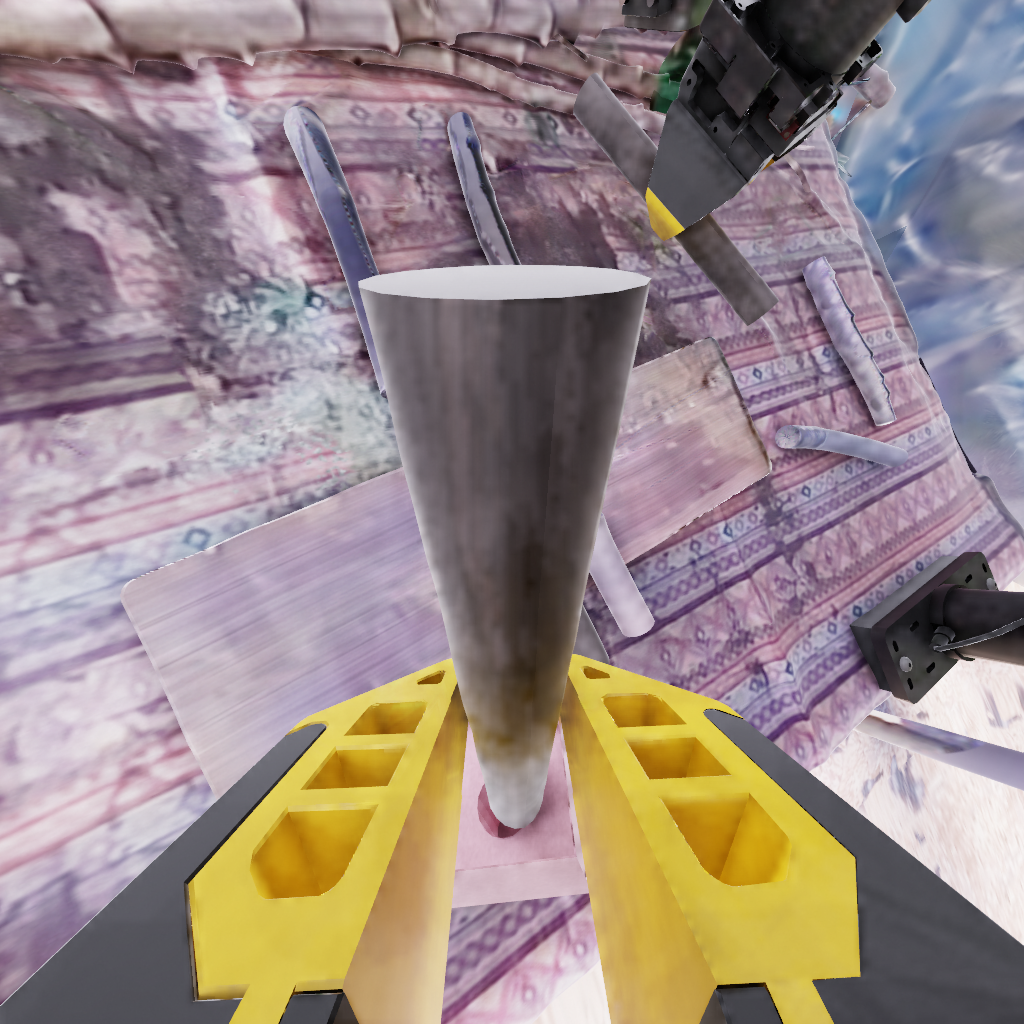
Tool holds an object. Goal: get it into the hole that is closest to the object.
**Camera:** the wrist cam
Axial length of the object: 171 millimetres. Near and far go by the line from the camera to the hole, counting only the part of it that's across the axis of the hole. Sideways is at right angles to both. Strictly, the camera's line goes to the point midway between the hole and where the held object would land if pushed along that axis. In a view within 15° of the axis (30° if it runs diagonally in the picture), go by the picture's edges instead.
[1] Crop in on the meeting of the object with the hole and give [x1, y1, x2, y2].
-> [370, 550, 650, 830]
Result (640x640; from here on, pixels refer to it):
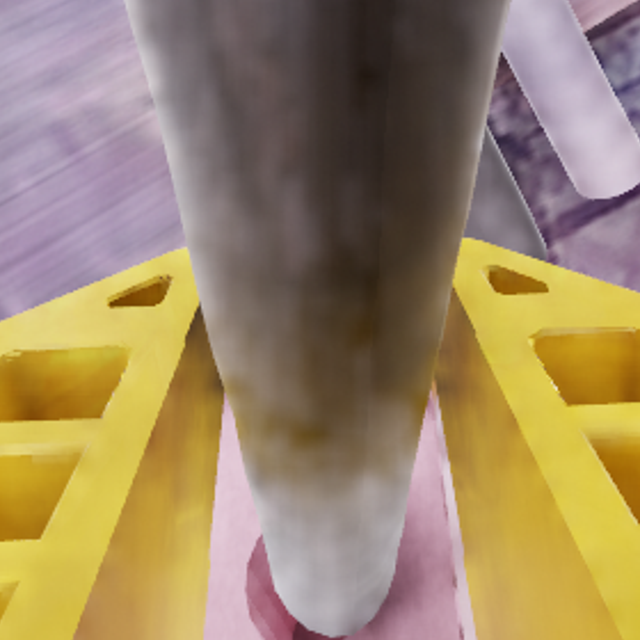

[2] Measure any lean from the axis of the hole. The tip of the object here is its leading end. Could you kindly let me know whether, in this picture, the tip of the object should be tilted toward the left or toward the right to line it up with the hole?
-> The tip should be tilted toward the right.

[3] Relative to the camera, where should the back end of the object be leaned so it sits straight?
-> Away from the camera

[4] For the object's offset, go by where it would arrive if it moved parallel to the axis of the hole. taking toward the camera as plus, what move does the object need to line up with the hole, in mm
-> -3.4 mm

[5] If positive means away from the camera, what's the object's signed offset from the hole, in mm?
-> -3.4 mm
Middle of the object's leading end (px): (332, 552)
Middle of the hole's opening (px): (307, 572)
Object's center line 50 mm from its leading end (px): (330, 465)
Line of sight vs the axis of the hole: 27 degrees
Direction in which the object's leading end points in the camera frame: [0.01, 0.77, 0.64]
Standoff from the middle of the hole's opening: 0.0058 m
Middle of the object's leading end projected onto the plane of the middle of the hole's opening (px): (341, 568)
